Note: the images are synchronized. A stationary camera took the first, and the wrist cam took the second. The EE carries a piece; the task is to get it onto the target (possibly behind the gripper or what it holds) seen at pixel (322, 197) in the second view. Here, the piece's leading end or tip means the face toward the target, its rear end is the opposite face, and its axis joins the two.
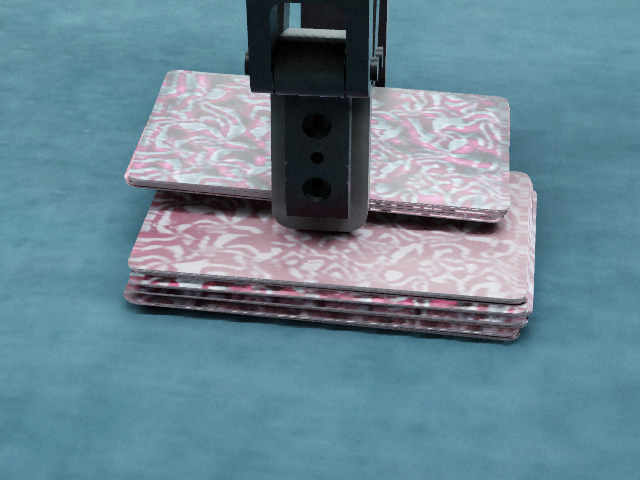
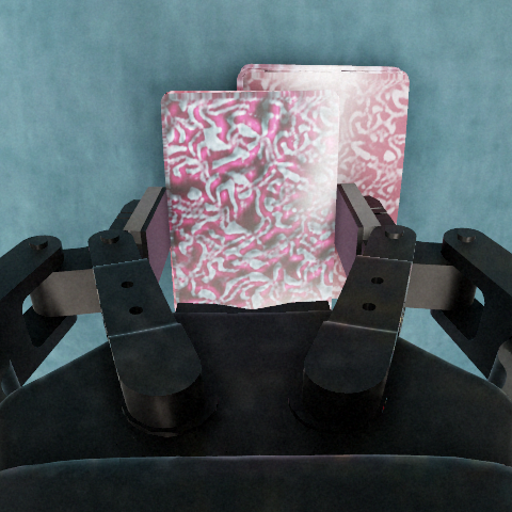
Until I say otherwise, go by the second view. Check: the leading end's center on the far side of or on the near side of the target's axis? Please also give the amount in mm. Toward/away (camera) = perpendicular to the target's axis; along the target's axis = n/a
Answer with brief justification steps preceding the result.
The second view: leading end at [251, 219], target at [322, 197]
The first view: leading end at [324, 145], target at [338, 216]
Let g be the gap along the axis, d the offset away from the second view's camera, and s the offset to the right in the second view
s ≈ -25.8 mm
In the second view it looks -1.1 mm out along the axis: 0.41 g + 0.9 d + 0.18 s = -1.1
In the first view it looks 17.5 mm out along the axis: 0.86 g - 0.05 d - 0.51 s = 17.5
Solving: g = 5.1 mm, d = 1.6 mm
Answer: far side, 1.6 mm
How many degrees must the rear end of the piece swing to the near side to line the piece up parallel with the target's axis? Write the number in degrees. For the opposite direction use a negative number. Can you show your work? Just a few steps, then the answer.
If it were straight, the piece would be seen about 25° from end-on
It's seen about 24° from end-on
Its rear end leans 25 - 24 = 1° to the near side, so its leading end points to the far side
Answer: -1
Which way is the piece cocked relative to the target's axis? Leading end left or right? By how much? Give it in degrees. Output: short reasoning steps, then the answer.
Leading end at [251, 219]
10 mm back along its center line: [251, 231]
If it were straight, that would be at [251, 232]
The difference has a component of 0.4 px right
At about 3.05 px/mm, that's 0.4 / 3.05 = 0.1 mm
Its rear end leans asin(0.1 / 10) = 1° that way, so its leading end points left
Answer: left, 1°
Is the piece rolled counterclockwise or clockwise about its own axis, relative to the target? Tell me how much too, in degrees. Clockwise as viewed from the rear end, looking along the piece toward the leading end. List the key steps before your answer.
Across its leading end, its midline runs from [168, 218] to [334, 217]
Matched to the target, that would run from [168, 217] to [334, 218]
So it's rolled about 1° counterclockwise
Answer: counterclockwise, 1°
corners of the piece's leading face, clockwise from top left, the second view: [163, 91], [339, 91], [326, 320], [176, 320]
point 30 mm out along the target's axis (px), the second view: [336, 235]
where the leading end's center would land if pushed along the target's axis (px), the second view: [251, 213]
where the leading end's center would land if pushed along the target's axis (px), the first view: [324, 163]
